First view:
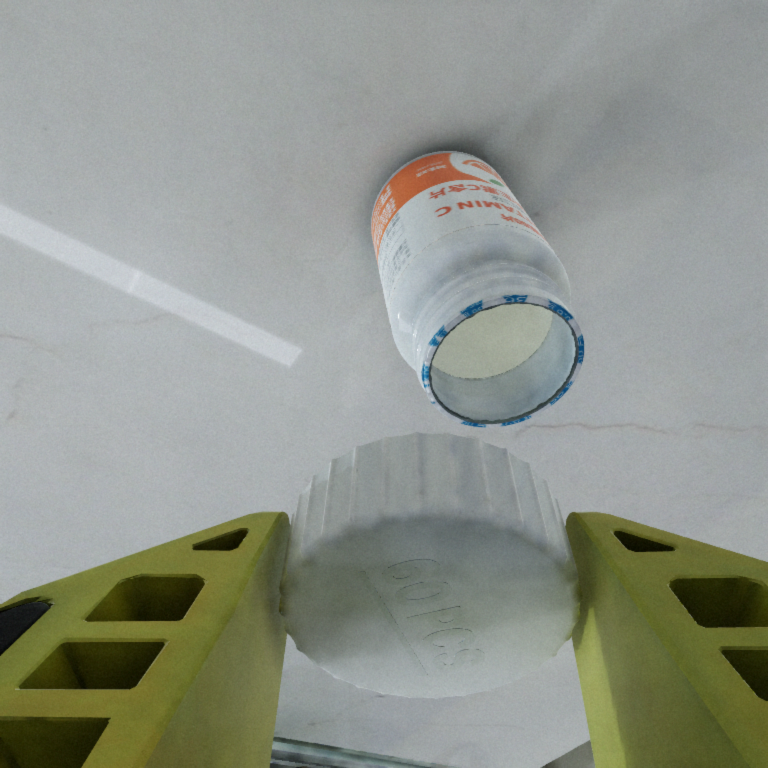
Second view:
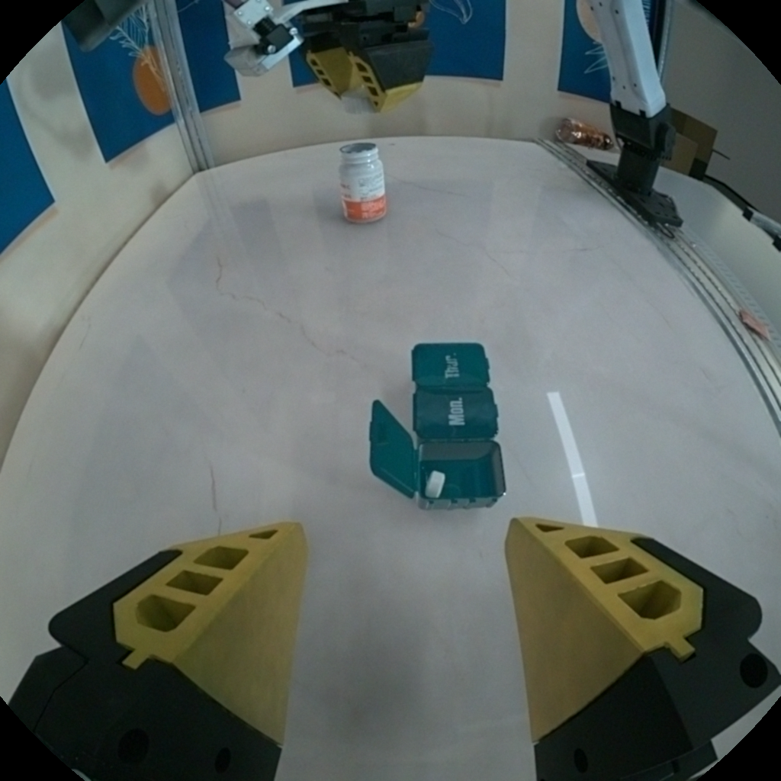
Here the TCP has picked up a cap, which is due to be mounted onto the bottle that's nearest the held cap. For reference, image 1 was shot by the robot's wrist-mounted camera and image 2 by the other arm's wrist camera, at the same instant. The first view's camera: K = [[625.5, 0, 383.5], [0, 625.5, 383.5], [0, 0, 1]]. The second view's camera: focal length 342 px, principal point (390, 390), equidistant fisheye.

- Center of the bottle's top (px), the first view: (504, 367)
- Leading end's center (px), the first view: (425, 535)
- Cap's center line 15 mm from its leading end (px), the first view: (429, 618)
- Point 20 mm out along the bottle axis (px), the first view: (531, 431)
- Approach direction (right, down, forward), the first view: [-0.11, -0.62, 0.77]
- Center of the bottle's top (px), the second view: (358, 147)
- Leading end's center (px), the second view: (367, 107)
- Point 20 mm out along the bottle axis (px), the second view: (355, 128)
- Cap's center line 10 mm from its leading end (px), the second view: (367, 97)
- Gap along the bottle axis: 42.8 mm
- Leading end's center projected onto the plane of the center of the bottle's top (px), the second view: (371, 151)
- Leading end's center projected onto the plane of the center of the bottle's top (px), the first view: (392, 370)

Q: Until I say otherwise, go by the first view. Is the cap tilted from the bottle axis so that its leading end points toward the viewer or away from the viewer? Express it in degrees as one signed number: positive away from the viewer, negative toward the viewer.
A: 7

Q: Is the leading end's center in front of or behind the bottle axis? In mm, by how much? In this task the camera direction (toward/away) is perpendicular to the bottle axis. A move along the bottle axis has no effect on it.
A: In front, 8.6 mm

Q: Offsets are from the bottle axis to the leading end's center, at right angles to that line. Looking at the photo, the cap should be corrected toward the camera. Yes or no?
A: No

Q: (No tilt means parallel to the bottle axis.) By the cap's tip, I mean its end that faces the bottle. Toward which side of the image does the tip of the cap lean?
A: Right

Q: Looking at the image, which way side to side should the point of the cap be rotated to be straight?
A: Left
